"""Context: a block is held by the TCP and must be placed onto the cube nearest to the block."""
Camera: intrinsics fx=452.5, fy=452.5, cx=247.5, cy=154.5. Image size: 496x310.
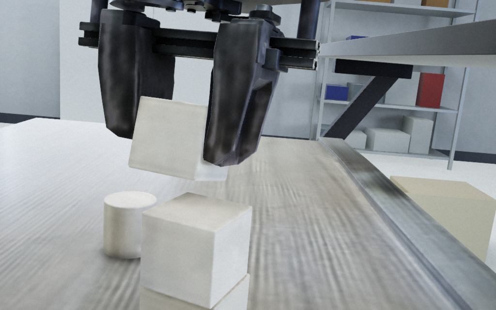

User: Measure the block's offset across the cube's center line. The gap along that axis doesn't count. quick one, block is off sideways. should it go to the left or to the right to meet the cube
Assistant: to the right
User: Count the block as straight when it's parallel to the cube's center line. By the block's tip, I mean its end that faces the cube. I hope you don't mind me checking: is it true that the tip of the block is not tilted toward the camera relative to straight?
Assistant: No
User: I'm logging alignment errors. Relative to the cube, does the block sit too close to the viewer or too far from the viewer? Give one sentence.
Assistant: It sits too far from the viewer.
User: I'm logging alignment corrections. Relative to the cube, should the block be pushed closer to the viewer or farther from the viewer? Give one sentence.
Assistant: It should be pushed closer to the viewer.
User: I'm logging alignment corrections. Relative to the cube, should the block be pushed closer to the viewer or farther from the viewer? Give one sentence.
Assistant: It should be pushed closer to the viewer.
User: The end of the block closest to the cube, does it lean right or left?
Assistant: It leans left.
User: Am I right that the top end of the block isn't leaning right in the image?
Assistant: No
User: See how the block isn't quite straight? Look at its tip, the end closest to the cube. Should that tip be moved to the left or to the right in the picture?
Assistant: Right
